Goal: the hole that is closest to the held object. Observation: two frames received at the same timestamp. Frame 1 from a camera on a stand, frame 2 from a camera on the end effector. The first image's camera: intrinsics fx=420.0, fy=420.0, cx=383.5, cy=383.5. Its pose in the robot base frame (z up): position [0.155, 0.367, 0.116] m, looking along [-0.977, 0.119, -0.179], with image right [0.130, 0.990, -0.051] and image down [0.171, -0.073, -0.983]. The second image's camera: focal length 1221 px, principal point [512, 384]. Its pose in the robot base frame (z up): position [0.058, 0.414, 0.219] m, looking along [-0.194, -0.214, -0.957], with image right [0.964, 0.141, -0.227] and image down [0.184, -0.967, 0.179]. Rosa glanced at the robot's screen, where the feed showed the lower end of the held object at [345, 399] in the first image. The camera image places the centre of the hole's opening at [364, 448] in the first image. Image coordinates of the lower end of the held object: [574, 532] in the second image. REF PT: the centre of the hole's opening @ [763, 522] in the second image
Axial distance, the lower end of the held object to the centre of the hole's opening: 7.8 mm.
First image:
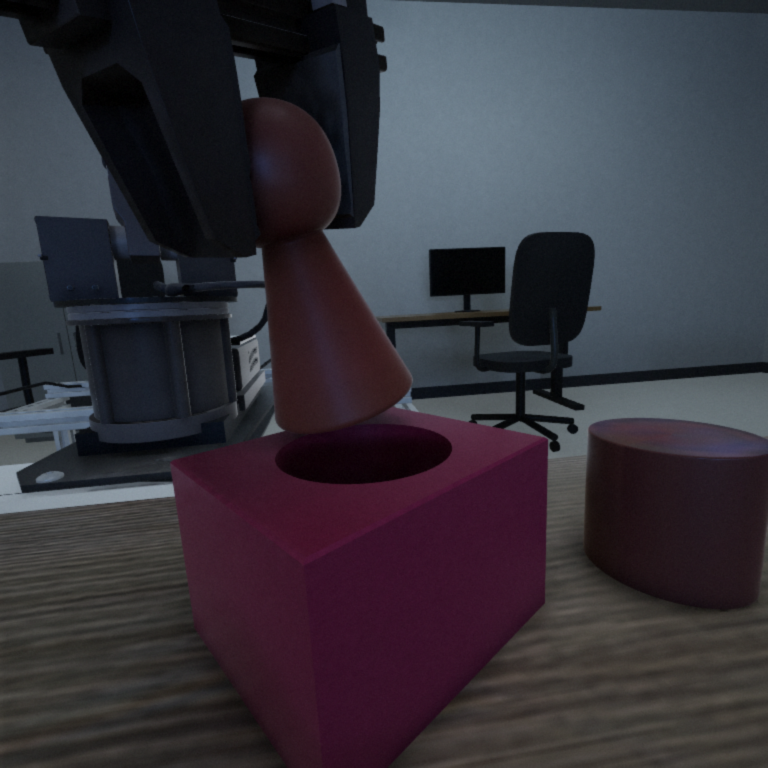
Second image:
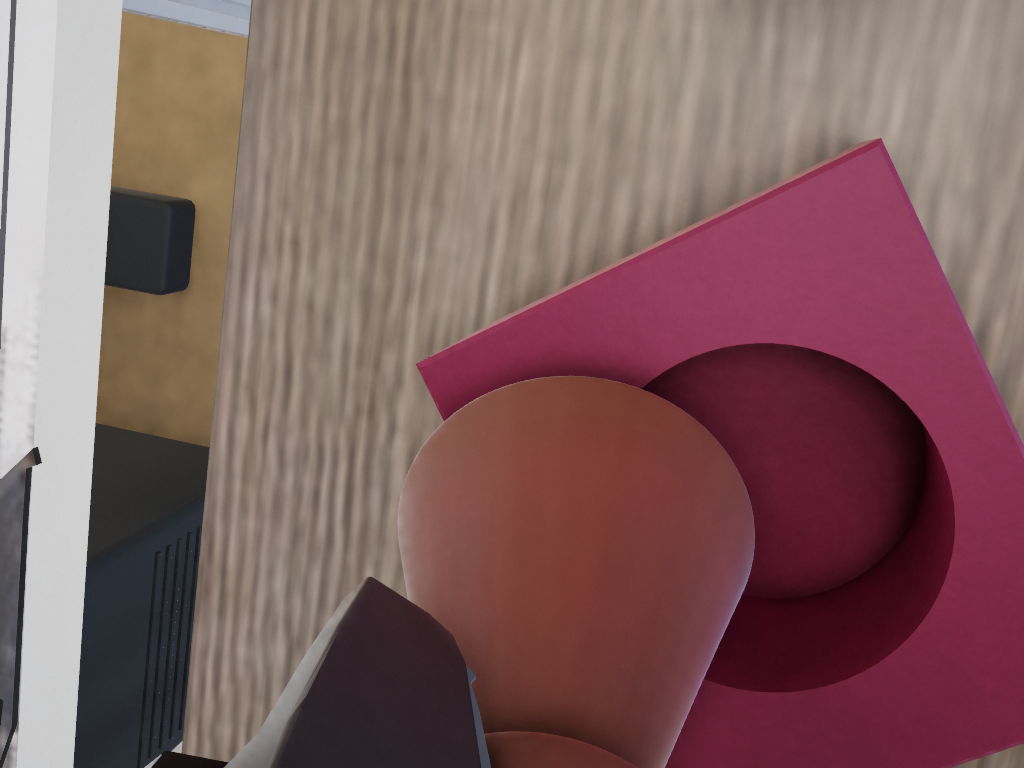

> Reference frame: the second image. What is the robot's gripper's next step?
Swing the held object's tail end 11° left and 12° towards the camera, pivoting on its leading end. Move the held object 19.3 mm right and 6.2 mm towards the camera. Then slide it straight in.
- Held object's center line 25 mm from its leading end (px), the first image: [316, 312]
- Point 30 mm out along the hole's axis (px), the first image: [356, 319]
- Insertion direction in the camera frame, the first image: [0.05, 0.98, 0.18]
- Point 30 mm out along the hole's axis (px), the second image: [753, 618]
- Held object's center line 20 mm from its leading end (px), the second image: [561, 644]
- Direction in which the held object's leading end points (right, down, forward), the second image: [0.11, -0.43, 0.90]
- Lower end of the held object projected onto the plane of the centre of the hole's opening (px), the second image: [586, 512]
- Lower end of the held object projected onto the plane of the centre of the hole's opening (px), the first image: [347, 426]
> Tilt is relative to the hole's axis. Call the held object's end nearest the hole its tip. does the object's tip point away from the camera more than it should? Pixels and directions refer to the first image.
yes
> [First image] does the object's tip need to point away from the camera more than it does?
no
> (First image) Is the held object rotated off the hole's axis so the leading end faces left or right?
Right
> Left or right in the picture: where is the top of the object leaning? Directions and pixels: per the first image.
Left
